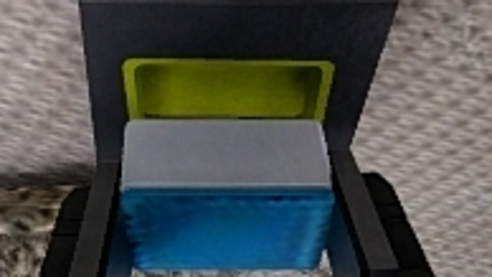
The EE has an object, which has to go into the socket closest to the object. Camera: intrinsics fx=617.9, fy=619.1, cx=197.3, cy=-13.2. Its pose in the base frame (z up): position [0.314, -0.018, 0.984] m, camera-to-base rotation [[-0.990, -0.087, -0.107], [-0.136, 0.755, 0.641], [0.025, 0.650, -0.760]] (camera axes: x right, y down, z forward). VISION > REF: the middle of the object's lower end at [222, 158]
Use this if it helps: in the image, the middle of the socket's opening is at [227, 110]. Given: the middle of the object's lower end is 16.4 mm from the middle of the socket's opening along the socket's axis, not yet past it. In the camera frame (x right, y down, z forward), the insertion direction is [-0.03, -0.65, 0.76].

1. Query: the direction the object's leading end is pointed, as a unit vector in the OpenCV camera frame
[-0.02, -0.65, 0.76]

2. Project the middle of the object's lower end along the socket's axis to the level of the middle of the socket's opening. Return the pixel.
[219, 104]

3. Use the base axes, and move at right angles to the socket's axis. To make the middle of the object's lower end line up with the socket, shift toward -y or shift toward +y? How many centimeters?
+y, 0.25 cm

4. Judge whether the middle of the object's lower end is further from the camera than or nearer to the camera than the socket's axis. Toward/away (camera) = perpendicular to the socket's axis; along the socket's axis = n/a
Nearer

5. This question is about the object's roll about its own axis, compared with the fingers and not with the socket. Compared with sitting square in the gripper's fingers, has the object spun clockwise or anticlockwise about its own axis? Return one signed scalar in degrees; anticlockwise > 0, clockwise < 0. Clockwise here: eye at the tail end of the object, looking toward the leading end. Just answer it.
-5

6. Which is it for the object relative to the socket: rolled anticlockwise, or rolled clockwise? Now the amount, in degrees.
0 deg

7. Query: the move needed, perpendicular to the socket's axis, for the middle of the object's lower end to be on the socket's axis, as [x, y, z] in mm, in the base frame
[-2.5, 2.5, 0.0]

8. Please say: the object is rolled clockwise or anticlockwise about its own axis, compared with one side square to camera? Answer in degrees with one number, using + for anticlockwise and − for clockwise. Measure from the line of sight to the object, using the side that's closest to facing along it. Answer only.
-5

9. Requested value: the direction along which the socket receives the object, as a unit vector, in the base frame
[0.00, 0.00, -1.00]

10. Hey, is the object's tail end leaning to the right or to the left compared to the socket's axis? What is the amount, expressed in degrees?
0 deg
